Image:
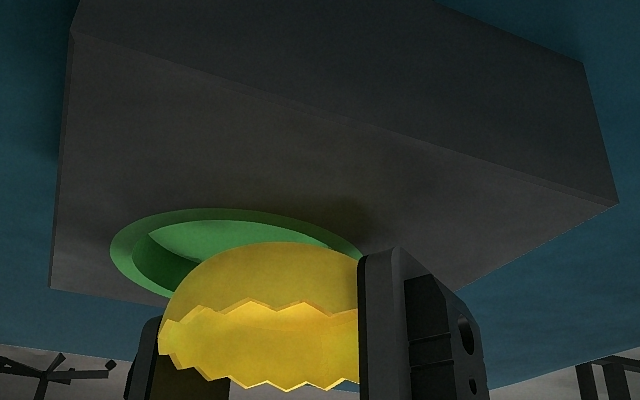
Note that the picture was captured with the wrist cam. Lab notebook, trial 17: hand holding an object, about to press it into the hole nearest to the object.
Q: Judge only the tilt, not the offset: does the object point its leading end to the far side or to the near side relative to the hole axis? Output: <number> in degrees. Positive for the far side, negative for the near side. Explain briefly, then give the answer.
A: If it were straight, the object would be seen about 67° from end-on
It's seen about 64° from end-on
Its back end leans 67 - 64 = 3° to the near side, so its leading end points to the far side
Answer: 3
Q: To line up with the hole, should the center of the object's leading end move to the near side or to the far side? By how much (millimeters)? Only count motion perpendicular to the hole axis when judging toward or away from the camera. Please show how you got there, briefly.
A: Leading end at (286,276), hole at (241,270)
Gap along the axis ≈ 7.4 mm
Pushed straight in, it lands at (289,244)
Its miss has a component of 30.1 px to the near side
Scale that way ≈ 1.79 px/mm
Offset = 30.1 / 1.79 = 16.8 mm
Answer: 16.8 mm to the far side
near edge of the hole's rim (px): (242,221)
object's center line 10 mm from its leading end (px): (284,320)
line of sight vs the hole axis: 67°
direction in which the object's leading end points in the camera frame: [0.02, -0.83, 0.56]
